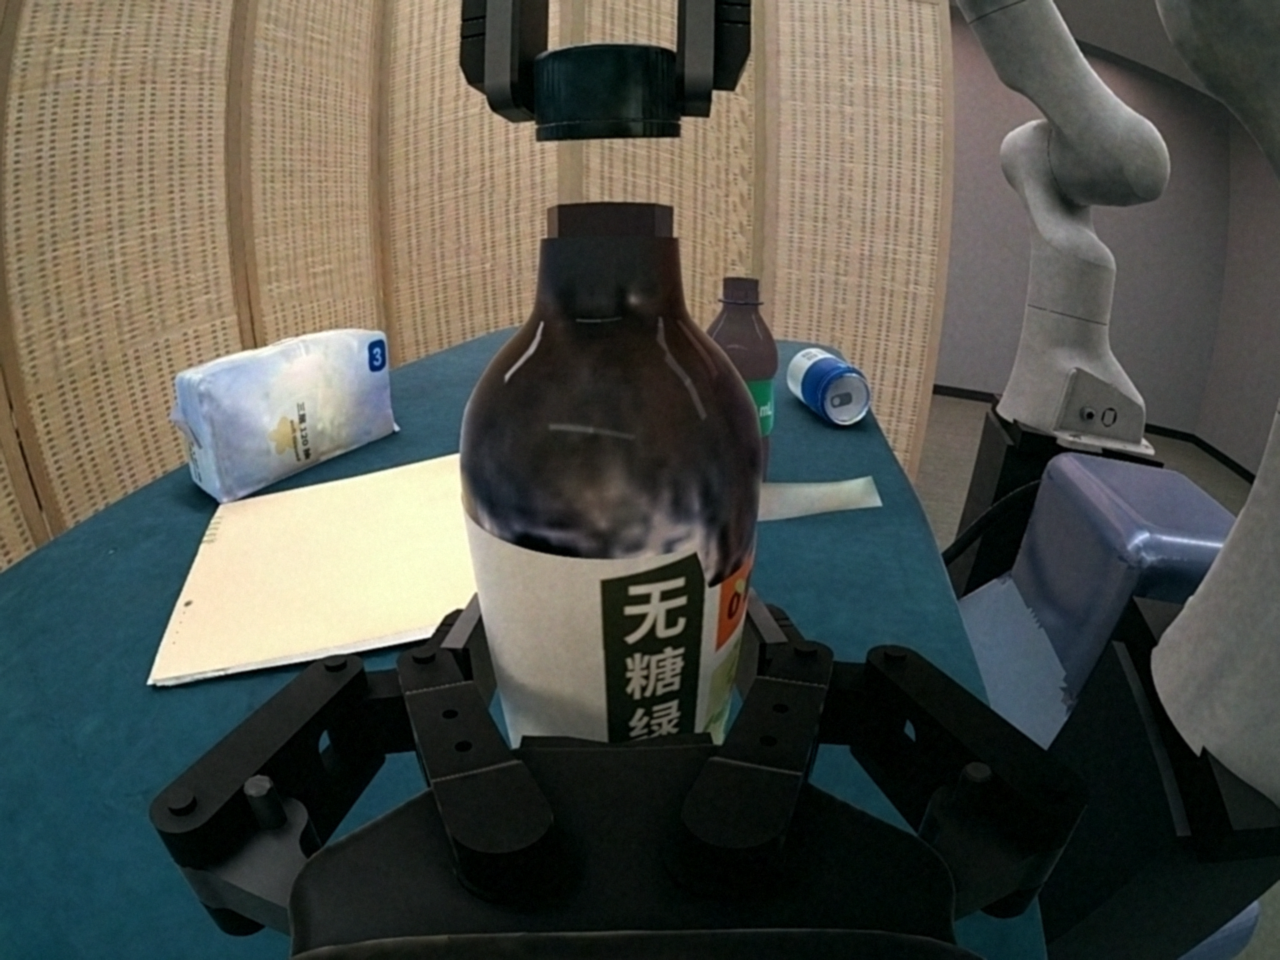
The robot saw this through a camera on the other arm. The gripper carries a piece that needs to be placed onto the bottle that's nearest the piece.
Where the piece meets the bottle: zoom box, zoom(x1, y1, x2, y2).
zoom(440, 0, 690, 250)
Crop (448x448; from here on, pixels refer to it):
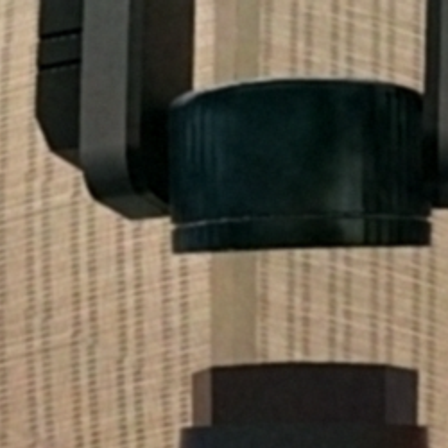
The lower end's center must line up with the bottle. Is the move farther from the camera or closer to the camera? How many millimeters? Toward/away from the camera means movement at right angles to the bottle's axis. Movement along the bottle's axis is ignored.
Can't tell exactly from this view: probably between 10 mm closer and 2 mm farther. A closer look or another angle would help.
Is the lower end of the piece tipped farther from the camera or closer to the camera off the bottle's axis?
Farther
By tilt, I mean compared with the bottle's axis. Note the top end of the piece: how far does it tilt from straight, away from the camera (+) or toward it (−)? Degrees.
-10°
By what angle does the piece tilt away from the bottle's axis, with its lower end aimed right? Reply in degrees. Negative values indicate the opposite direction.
2
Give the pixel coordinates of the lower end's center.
(301, 248)
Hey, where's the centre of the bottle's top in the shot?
(305, 369)
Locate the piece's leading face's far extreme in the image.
(301, 250)
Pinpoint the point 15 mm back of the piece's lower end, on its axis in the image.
(299, 127)
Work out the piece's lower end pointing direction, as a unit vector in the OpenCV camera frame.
[0.01, 0.82, 0.57]
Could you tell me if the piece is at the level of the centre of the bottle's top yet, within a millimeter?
No
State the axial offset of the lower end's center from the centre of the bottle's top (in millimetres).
15 mm
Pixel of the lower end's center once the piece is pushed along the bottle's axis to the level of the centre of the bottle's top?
(300, 373)
